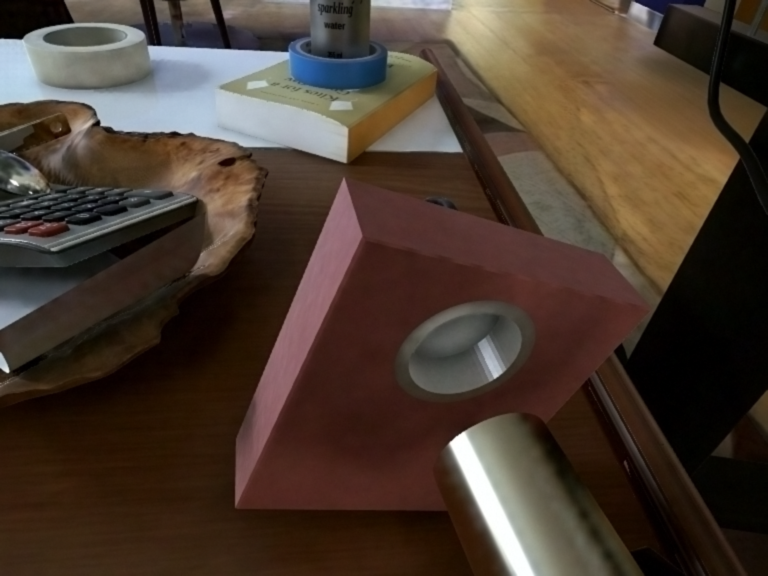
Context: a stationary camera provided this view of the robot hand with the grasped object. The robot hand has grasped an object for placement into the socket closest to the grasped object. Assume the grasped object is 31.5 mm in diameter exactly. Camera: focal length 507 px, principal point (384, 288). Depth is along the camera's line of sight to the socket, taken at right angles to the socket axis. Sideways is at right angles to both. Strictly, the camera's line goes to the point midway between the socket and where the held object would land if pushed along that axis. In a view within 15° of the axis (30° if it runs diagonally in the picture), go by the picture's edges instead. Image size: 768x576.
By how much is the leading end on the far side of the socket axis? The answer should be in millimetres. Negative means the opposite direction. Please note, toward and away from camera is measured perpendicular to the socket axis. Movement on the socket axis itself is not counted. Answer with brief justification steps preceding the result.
Leading end at (490, 453), socket at (465, 355)
Gap along the axis ≈ 24.6 mm
Pushed straight in, it lands at (460, 379)
Its miss has a component of 19.7 px away from the camera
Scale that way ≈ 2.13 px/mm
Offset = 19.7 / 2.13 = 9.2 mm
Answer: +9.2
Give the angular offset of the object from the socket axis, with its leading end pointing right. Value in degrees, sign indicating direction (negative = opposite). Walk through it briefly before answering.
Leading end at (490, 453)
20 mm back along its center line: (529, 527)
If it were straight, that would be at (522, 530)
The difference has a component of 8.0 px right
At about 4.42 px/mm, that's 8.0 / 4.42 = 1.8 mm
Its tail end leans asin(1.8 / 20) = 5° that way, so its leading end points left
Answer: -5
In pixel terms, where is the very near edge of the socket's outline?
(450, 319)
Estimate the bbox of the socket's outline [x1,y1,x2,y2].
[409, 312, 521, 393]
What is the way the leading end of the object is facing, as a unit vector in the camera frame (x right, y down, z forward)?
[-0.29, -0.60, 0.74]
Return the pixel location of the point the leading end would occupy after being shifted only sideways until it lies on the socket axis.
(498, 430)
